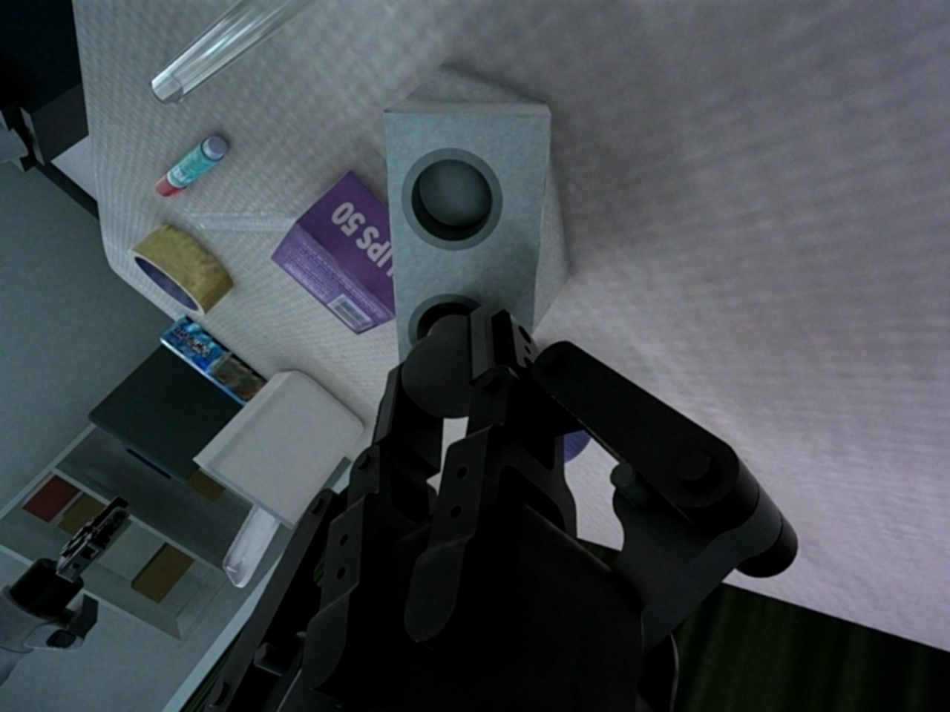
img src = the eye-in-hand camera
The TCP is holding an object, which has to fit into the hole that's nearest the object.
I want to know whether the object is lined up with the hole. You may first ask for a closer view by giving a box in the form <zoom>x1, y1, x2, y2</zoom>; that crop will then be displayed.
<zoom>370, 260, 530, 420</zoom>
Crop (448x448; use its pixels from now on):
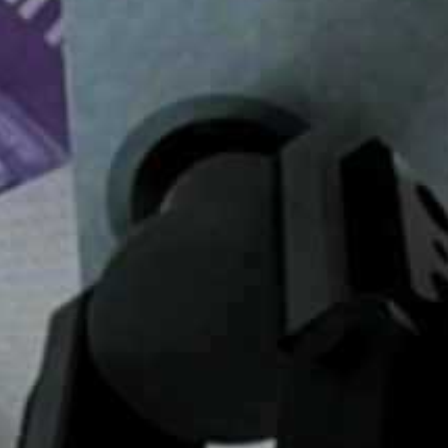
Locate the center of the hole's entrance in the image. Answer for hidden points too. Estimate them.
[228, 207]
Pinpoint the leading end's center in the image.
[244, 223]
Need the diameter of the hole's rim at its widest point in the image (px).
199 px
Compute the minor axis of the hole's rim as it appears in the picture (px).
173 px
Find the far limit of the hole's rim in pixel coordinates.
[212, 290]
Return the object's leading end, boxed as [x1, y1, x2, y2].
[162, 148, 327, 294]
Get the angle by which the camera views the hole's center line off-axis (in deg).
30°
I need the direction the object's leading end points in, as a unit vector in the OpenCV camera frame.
[0.07, -0.51, 0.86]
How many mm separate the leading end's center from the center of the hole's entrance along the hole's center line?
3.0 mm
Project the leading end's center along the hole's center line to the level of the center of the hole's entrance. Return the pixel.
[247, 212]
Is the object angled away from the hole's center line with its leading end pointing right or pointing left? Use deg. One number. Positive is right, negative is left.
0
